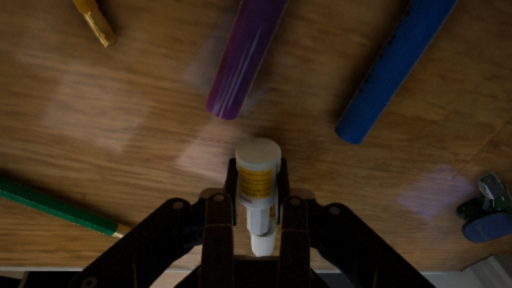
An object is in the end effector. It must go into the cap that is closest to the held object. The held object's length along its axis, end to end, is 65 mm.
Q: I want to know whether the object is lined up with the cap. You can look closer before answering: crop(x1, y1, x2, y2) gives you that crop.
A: crop(170, 150, 290, 270)
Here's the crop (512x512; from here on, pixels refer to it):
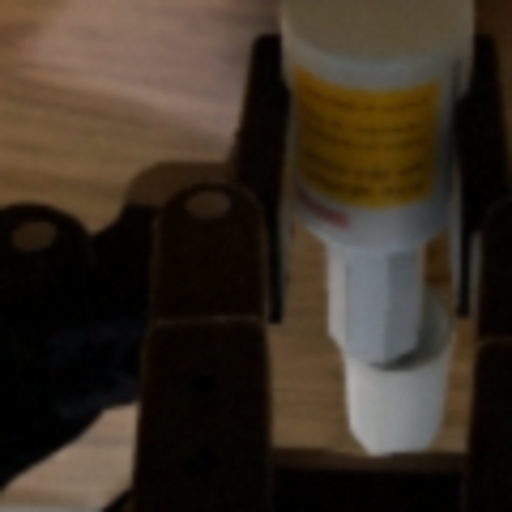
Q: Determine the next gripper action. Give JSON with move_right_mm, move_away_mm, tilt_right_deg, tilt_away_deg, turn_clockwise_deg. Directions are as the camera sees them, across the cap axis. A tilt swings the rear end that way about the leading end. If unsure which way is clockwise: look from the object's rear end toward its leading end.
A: {"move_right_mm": 3.5, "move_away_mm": 7.0, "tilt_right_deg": 0, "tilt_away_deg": -5, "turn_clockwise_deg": 0}
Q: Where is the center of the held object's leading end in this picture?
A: (375, 326)
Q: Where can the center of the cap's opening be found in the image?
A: (397, 320)
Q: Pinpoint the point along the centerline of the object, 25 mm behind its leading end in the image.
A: (376, 214)
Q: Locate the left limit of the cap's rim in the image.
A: (348, 319)
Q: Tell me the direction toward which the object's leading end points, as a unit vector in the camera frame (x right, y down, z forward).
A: [0.00, 0.81, 0.58]
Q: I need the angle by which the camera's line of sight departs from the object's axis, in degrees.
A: 40
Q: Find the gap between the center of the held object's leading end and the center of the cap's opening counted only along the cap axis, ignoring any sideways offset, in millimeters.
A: 8.5
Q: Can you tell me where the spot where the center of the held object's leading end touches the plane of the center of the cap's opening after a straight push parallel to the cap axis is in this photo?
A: (375, 356)
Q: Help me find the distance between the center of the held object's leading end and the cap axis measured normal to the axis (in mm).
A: 7.9
